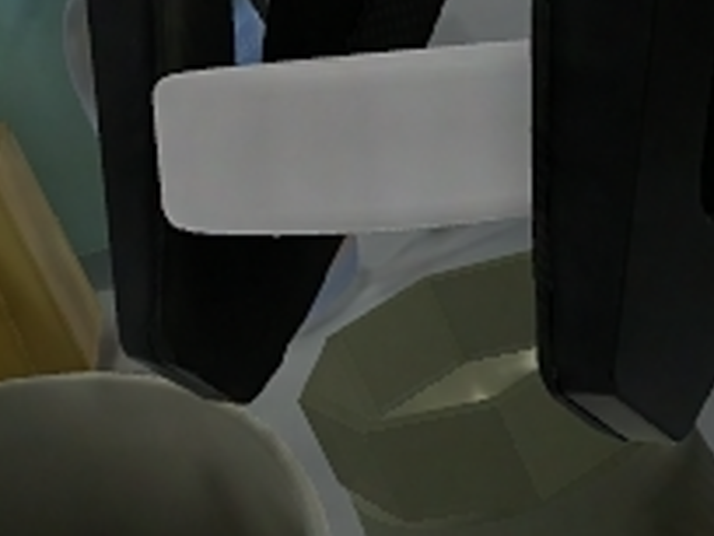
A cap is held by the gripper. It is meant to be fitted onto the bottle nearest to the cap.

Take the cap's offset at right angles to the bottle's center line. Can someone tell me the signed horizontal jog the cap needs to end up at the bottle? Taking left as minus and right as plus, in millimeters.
+1 mm
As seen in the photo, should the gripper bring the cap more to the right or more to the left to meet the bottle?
It should bring it more to the right.
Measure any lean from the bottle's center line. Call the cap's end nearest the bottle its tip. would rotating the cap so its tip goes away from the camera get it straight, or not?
yes
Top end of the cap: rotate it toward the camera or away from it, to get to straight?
Toward
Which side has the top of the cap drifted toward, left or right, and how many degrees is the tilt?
Right, 20°
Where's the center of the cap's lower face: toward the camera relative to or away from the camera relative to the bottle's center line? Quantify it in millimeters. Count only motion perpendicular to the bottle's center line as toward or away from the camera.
Toward, 2 mm
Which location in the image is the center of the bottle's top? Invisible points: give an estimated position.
(457, 335)
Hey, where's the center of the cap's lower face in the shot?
(377, 212)
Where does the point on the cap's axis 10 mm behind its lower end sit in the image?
(364, 78)
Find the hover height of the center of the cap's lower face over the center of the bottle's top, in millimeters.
12 mm
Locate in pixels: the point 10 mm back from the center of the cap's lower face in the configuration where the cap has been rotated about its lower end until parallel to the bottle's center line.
(321, 94)
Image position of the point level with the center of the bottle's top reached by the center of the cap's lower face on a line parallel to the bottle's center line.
(444, 353)
